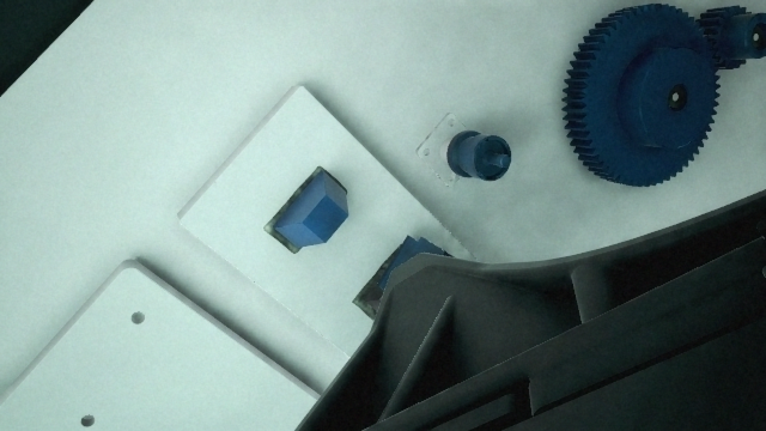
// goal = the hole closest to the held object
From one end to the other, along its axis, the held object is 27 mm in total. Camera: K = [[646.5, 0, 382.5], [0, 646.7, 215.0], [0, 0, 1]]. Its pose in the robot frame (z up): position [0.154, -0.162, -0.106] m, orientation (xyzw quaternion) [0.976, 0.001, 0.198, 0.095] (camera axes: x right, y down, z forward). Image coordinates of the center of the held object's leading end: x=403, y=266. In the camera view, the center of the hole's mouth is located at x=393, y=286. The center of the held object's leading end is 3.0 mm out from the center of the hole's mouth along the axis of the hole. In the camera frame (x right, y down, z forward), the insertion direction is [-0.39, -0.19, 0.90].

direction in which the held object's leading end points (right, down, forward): [-0.33, -0.22, 0.92]
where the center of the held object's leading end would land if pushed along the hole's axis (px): x=399, y=263

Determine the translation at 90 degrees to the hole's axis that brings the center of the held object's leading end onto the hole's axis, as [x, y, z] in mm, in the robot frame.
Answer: [-1.7, -7.0, 0.0]

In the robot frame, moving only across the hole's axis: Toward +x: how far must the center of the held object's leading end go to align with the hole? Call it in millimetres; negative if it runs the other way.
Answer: -1.7

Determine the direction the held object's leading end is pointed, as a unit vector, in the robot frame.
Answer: [0.05, 0.03, -1.00]

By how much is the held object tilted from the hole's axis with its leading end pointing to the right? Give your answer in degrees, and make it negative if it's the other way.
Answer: 3.2

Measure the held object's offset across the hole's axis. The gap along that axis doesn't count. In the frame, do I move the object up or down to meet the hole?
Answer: down

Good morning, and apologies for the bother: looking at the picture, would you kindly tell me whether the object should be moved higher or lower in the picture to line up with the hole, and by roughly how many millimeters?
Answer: Lower, by 6.9 mm
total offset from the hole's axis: 7.2 mm
